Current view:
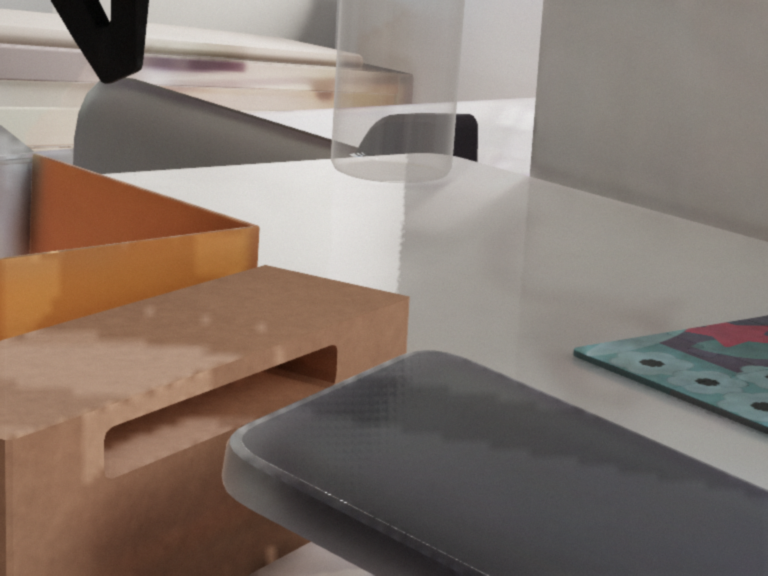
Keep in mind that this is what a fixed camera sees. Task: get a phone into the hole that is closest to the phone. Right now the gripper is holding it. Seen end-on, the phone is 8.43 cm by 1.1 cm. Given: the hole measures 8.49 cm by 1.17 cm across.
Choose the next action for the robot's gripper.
Tilt the phone's back end 9 degrees toward the top of the picture and 4 degrees to the near side, pivoting on its leading end. Shift the phone 5.8 mm toward the bottom of the picture and 2.9 mm to the far side. Then slide it straight in.
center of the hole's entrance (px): (231, 406)
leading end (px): (323, 405)
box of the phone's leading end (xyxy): [215, 345, 414, 474]
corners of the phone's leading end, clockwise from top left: (222, 430), (414, 345), (407, 383), (215, 474)
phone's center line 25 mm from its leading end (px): (415, 449)
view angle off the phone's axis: 61 degrees
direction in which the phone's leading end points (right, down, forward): [-0.81, -0.34, 0.48]
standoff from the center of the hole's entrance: 26.1 mm
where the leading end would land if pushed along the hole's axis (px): (230, 380)
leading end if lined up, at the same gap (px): (323, 432)
